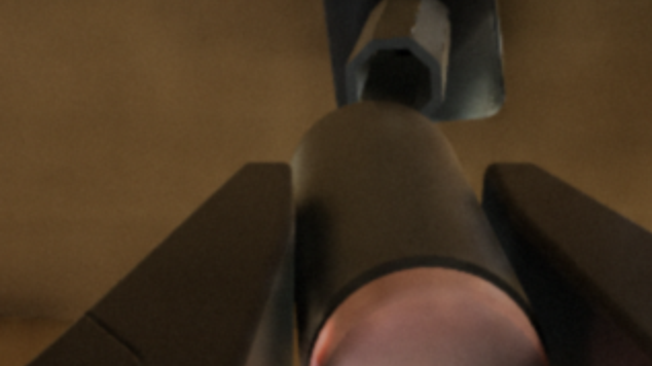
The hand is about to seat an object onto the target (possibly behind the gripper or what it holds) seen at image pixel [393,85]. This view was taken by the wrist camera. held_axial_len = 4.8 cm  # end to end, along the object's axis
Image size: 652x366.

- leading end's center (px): x=373, y=185
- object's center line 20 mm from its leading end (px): x=392, y=255
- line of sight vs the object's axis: 17°
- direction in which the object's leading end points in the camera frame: [-0.01, -0.21, 0.98]

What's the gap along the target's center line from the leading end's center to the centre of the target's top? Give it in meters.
Hard to tell from nearly end-on: roughly 0.0300 to 0.0470 m. A look from the side would help.
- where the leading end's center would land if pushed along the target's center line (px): x=396, y=97

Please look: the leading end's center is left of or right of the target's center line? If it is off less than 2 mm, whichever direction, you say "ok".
ok

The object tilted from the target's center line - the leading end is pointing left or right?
left

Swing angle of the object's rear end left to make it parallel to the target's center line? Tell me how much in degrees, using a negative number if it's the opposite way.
9

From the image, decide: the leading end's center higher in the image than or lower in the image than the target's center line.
lower
